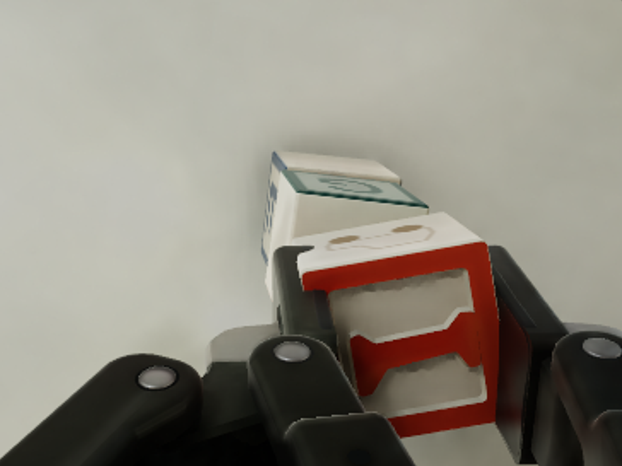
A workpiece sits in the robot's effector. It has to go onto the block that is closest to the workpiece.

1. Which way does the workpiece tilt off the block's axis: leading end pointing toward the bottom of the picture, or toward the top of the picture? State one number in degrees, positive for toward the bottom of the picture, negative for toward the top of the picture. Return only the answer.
2.9

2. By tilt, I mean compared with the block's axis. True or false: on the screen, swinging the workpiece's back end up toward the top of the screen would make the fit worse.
True

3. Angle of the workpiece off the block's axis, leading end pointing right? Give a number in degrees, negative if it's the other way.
4.3

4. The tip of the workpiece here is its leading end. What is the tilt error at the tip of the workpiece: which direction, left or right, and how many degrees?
Right, 4.3°

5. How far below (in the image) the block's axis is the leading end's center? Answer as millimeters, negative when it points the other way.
0

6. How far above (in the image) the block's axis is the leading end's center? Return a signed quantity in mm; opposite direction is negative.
0

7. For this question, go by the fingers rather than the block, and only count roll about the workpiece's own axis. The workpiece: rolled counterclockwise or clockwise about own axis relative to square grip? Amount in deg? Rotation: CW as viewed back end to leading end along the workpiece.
Counterclockwise, 10.3 deg

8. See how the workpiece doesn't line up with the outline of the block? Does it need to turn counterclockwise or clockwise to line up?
clockwise

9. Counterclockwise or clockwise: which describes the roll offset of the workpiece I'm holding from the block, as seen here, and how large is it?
Counterclockwise, 17.6°.

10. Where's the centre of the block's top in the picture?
(354, 264)

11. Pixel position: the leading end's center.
(380, 300)

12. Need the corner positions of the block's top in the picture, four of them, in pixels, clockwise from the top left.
(296, 189), (432, 205), (410, 336), (277, 323)

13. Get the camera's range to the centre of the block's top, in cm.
20.9 cm

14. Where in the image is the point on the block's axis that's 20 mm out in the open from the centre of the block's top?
(373, 290)

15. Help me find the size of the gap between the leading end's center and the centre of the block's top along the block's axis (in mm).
27 mm

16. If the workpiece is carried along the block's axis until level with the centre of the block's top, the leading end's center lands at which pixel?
(353, 263)
